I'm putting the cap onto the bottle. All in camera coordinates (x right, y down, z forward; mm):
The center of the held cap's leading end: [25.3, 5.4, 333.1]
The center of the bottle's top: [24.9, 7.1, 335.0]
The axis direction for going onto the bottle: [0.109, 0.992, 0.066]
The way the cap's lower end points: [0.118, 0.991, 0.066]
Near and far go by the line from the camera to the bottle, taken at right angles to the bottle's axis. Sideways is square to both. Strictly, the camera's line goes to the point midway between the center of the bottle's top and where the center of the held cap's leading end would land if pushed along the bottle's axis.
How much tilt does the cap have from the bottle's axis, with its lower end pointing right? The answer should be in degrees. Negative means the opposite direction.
0.5

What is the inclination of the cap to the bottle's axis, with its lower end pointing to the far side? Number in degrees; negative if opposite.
0.1

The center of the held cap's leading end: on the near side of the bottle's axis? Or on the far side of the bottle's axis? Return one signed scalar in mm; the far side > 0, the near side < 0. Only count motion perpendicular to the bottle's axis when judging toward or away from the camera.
-2

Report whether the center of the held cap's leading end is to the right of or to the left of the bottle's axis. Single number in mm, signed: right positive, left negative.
1
